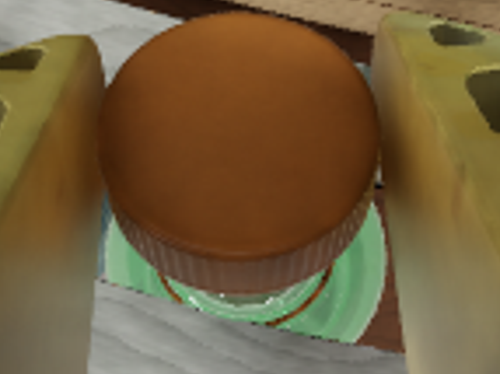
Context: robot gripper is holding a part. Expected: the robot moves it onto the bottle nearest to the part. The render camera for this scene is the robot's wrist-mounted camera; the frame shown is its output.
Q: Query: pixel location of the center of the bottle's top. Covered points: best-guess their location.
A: (243, 236)

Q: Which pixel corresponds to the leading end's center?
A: (240, 172)

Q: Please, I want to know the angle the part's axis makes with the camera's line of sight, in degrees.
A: 23.9

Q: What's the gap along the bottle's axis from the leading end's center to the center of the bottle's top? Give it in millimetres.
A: Can't tell exactly from nearly end-on: probably 32 to 47 mm. A look from the side would settle it.

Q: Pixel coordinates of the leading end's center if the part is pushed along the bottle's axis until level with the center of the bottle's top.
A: (240, 207)

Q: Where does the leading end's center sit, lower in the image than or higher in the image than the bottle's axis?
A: Higher

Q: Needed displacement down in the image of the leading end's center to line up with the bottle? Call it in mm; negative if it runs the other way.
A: 4.7

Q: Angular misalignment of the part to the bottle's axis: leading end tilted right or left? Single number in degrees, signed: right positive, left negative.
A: 1.1

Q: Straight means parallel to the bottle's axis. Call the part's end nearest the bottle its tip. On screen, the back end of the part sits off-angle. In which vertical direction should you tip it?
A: Down

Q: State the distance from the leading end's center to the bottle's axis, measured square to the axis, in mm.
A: 4.7
